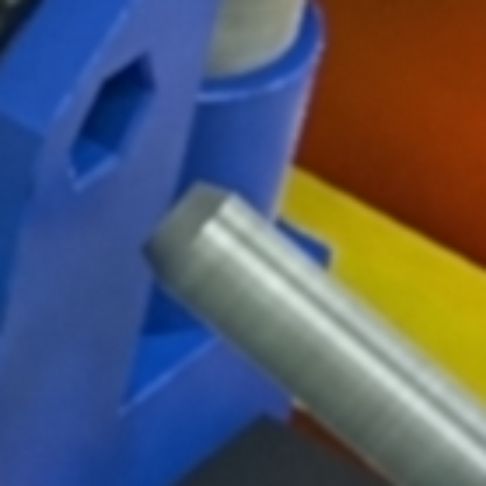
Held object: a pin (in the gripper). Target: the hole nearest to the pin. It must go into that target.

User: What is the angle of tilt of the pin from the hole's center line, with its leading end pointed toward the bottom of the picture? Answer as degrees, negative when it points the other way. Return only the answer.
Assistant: -10.2
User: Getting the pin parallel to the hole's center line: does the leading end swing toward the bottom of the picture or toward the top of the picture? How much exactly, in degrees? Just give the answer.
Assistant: Down, 10.2°
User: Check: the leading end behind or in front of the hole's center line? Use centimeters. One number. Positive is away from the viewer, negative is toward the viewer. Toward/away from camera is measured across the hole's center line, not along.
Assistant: 0.63
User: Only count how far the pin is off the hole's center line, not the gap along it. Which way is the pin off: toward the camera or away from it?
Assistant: Away from the camera, 6.3 mm.
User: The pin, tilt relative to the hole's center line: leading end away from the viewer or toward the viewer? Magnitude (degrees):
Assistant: Toward, 19.9°
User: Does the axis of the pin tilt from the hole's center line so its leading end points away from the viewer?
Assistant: No
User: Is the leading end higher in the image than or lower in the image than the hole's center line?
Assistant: Lower
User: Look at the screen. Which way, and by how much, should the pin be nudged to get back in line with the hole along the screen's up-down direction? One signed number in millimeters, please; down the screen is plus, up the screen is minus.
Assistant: -3.6 mm
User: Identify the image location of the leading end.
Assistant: (168, 215)
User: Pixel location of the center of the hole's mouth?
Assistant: (111, 120)
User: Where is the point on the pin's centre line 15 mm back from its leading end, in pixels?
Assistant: (336, 357)
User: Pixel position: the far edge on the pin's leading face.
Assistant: (171, 213)
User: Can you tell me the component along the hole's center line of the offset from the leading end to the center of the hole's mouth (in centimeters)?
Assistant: 0.45 cm
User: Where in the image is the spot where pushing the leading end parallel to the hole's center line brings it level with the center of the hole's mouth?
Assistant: (114, 184)
